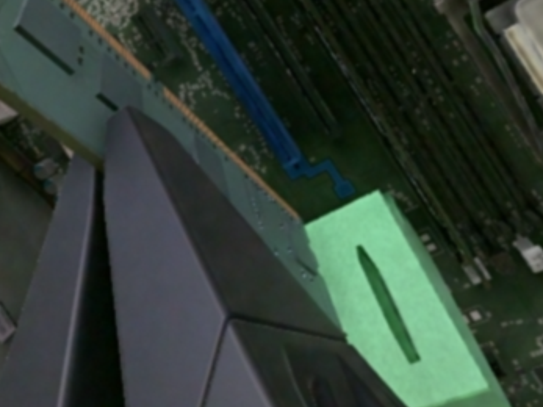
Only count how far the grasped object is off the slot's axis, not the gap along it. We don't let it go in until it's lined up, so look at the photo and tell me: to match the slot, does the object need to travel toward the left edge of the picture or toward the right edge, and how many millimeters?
Toward the right edge, 7.2 mm

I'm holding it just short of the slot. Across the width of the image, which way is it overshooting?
To the left.

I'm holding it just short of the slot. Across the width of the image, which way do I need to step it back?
To the right.
